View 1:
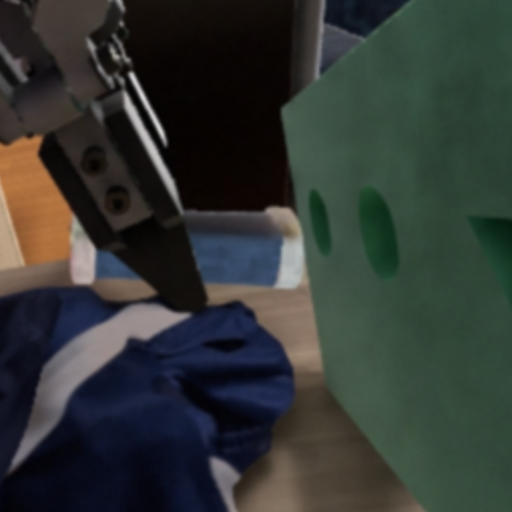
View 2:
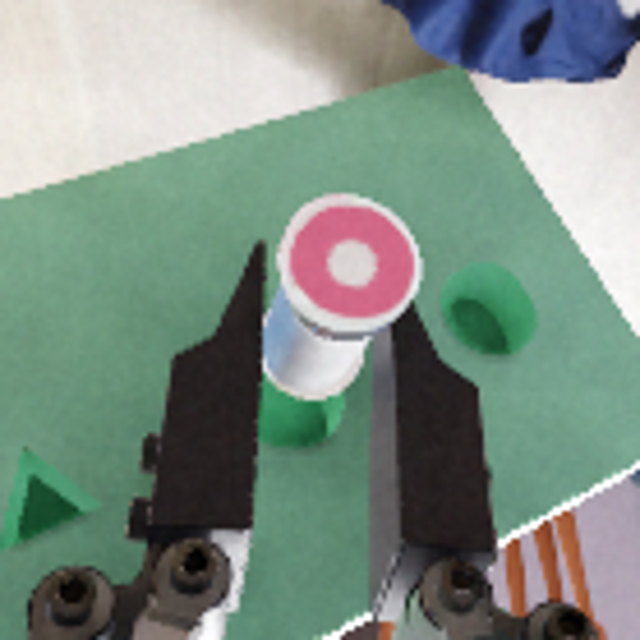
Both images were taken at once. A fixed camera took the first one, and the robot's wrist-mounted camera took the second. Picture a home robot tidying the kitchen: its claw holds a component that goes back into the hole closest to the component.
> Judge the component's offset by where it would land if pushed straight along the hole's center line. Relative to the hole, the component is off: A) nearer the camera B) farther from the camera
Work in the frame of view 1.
B

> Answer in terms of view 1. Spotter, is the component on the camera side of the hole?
No

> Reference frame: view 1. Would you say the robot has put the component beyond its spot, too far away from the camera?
Yes

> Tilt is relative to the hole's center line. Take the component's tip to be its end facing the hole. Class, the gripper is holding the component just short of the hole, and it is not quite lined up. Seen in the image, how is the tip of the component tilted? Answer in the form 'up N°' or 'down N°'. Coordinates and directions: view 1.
down 6°

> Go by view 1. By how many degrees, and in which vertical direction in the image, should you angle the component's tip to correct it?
6° up

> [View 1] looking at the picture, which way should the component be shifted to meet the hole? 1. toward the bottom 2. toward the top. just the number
2

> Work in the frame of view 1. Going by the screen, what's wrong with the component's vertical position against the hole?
It's low

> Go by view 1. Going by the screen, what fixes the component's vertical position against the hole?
Bring it higher

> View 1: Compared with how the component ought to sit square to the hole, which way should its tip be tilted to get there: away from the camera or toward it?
Toward it

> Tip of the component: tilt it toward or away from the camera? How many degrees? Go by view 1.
Toward, 5°

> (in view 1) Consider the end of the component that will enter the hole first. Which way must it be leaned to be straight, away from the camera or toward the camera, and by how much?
Toward the camera, 5°
